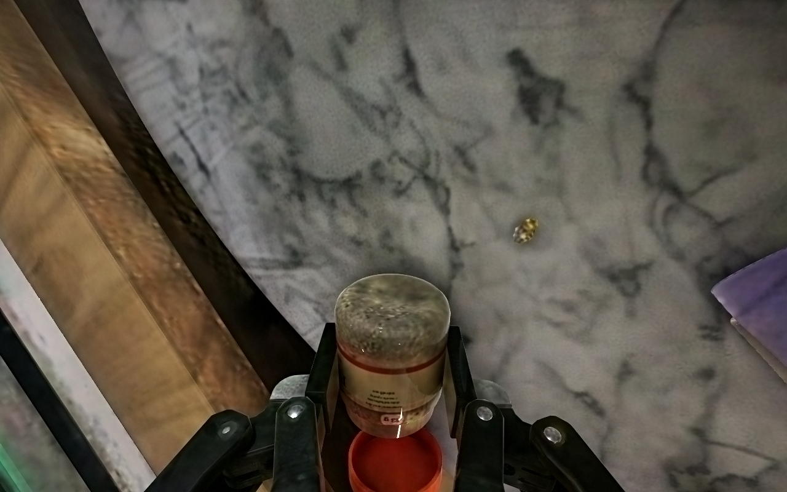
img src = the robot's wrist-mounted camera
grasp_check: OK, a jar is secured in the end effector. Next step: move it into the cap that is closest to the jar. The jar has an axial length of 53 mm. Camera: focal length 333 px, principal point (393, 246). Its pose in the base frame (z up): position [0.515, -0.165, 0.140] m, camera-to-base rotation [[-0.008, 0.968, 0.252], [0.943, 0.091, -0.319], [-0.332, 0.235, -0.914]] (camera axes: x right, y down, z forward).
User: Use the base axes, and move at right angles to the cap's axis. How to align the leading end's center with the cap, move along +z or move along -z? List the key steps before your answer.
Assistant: Move right ≈ 2.7 mm, along [0.00, 0.95, -0.33]
Move to the far side ≈ -3.1 mm, along [-0.01, -0.33, -0.95]
z: 2.7 × -0.33 + -3.1 × -0.95 = 2.1 mm
=> +z
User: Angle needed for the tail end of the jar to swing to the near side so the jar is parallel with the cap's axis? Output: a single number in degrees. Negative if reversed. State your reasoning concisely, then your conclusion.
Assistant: Leading end at (389, 398)
50 mm back along its center line: (393, 302)
If it were straight, that would be at (390, 294)
The difference has a component of 6.7 px to the near side
At about 1.04 px/mm, that's 6.7 / 1.04 = 6.4 mm
Its tail end leans asin(6.4 / 50) = 7° that way, so its leading end points to the far side
=> -7
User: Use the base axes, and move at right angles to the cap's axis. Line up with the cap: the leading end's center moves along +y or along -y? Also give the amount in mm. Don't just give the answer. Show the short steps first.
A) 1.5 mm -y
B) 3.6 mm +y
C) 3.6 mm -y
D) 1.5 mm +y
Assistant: Move right ≈ 2.7 mm, along [0.00, 0.95, -0.33]
Move to the far side ≈ -3.1 mm, along [-0.01, -0.33, -0.95]
y: 2.7 × 0.95 + -3.1 × -0.33 = 3.6 mm
=> B
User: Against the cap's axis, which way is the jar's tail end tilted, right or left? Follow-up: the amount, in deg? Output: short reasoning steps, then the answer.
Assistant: Leading end at (389, 398)
50 mm back along its center line: (393, 302)
If it were straight, that would be at (390, 294)
The difference has a component of 2.7 px right
At about 2.5 px/mm, that's 2.7 / 2.5 = 1.1 mm
Its tail end leans asin(1.1 / 50) = 1° that way, so its leading end points left
=> 1° right
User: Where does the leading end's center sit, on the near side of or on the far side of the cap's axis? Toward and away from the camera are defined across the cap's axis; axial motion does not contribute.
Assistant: far side
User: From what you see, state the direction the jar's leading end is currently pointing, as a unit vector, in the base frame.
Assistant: [0.99, -0.07, -0.13]
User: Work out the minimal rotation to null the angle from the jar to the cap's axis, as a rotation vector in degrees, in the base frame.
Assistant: [0, -7, 4]
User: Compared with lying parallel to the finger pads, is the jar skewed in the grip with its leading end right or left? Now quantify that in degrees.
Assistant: 1° left
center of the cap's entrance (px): (395, 453)
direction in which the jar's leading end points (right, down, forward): [-0.03, 0.92, 0.39]
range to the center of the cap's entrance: 18.1 cm
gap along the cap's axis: 27.5 mm
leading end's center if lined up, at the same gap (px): (395, 403)
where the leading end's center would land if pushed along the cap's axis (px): (389, 447)
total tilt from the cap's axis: 7°
